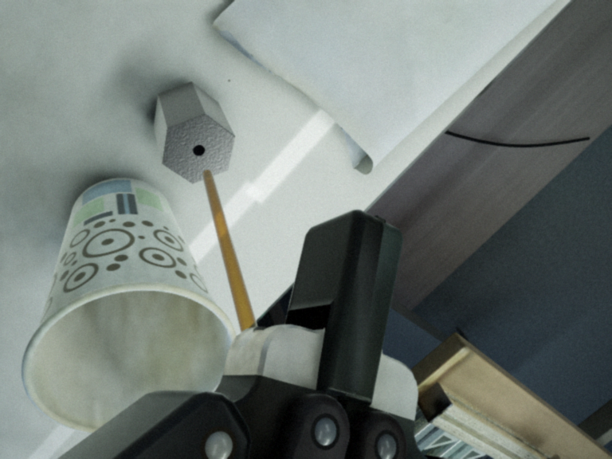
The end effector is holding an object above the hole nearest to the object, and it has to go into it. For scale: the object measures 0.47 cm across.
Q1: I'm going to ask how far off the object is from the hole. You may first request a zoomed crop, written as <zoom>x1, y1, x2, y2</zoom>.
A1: <zoom>150, 130, 250, 230</zoom>
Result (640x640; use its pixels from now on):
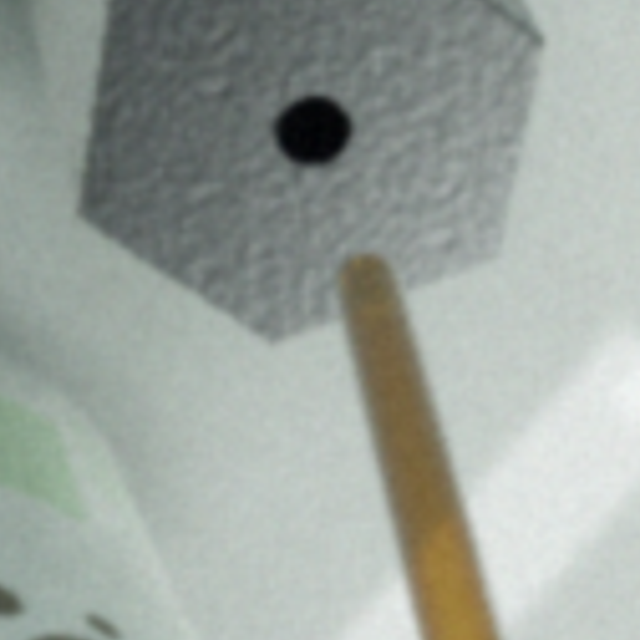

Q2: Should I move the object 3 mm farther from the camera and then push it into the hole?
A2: No. Tilt the object's rear end 7.0° farther from the camera, pivoting on its leading end. Then make that move, and guide it straight in.

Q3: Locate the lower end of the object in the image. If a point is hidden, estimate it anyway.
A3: [365, 281]

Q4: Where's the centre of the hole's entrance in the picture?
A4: [313, 131]

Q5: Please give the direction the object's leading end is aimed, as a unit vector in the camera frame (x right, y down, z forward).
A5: [-0.26, -0.46, 0.85]

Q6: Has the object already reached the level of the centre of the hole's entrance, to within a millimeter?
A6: No

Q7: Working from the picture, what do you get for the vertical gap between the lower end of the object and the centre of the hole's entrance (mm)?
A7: 29

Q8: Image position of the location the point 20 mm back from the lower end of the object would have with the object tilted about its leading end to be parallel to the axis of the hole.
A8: [416, 426]

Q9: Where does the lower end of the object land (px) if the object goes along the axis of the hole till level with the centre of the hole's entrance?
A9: [302, 100]
